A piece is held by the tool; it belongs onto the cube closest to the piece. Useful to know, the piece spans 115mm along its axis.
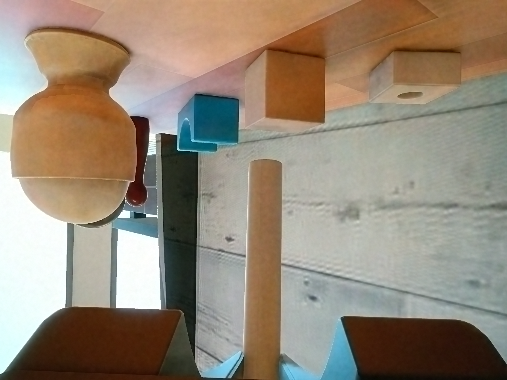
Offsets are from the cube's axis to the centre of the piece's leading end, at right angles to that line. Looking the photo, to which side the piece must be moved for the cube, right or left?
Right
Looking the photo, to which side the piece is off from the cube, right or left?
Left
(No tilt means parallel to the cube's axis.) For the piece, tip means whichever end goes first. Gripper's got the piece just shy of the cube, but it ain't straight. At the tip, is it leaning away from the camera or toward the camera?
Away
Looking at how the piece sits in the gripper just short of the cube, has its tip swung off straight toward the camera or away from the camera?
Its tip has swung 11° away from the camera.
